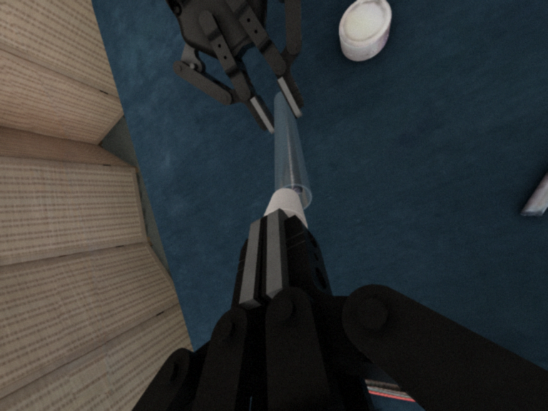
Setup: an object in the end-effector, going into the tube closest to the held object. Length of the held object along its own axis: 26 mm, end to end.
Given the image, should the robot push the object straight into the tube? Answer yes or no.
No. Swing the object's rear end 3° to the right and 10° further from the camera, pivoting on its leading end. Move the object 4.4 mm to the right and 3.5 mm further from the camera. Then slide it straight in.
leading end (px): [285, 200]
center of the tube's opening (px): [293, 199]
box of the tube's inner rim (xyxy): [277, 186, 309, 211]
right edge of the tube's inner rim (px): [310, 197]
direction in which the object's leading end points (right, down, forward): [0.08, -0.52, 0.85]
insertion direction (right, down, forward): [0.00, -0.65, 0.76]
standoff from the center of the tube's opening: 4.1 mm
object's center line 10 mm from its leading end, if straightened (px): [286, 212]
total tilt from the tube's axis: 10°
